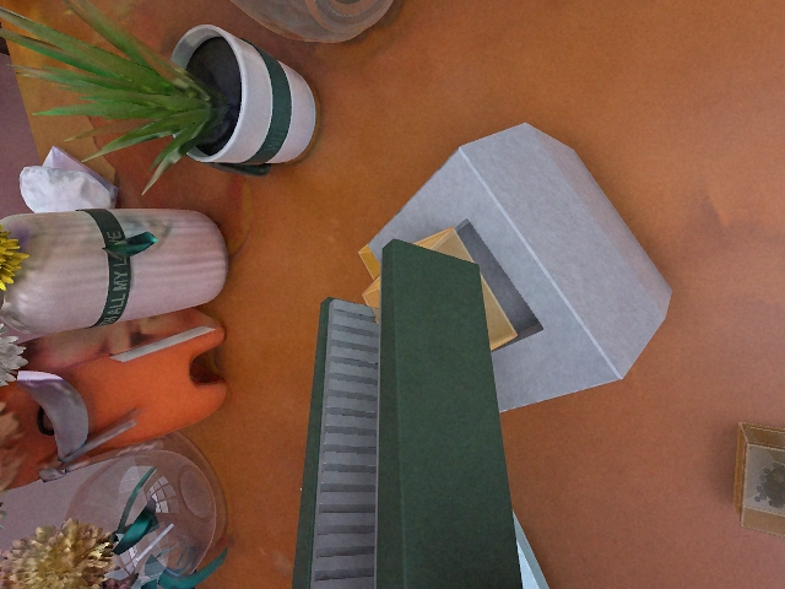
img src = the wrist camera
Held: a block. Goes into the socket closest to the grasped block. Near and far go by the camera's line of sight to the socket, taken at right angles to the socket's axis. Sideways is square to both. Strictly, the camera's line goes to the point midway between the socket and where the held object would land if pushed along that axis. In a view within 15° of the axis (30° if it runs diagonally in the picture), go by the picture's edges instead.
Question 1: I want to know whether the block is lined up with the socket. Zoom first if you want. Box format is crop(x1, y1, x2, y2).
crop(370, 140, 660, 430)
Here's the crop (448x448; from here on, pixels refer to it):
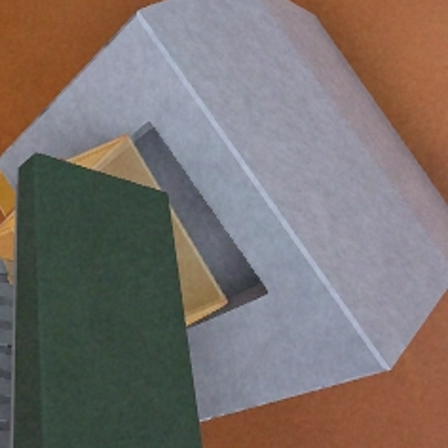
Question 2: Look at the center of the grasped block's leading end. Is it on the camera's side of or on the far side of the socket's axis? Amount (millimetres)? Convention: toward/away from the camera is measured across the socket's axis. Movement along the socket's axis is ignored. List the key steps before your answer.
Leading end at [126, 253], socket at [149, 243]
Gap along the axis ≈ 3.5 mm
Pushed straight in, it lands at [137, 244]
Its miss has a component of 10.0 px away from the camera
Scale that way ≈ 4.05 px/mm
Offset = 10.0 / 4.05 = 2.5 mm
So: far side, 2.5 mm
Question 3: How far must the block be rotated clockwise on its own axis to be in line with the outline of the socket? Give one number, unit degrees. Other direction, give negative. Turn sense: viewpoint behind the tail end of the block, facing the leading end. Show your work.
Across its leading end, its midline runs from [82, 176] to [172, 333]
Matched to the socket, that would run from [84, 174] to [169, 335]
So it's rolled about 3° counterclockwise
So: 3
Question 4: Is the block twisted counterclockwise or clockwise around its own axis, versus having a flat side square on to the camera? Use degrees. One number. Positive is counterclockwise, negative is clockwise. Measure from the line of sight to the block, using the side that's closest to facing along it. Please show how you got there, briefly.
Across its leading end, its midline runs from [82, 176] to [172, 333]
Square to the camera, that would run from [90, 170] to [162, 337]
So it's rolled about 9° counterclockwise
So: 9
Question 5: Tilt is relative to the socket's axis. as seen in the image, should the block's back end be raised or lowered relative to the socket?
it should be lowered.
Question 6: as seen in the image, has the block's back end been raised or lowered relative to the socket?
it's been raised.
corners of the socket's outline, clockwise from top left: [51, 202], [149, 120], [269, 293], [148, 346]
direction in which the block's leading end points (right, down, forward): [0.75, -0.27, 0.60]
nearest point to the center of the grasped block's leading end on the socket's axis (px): [137, 251]
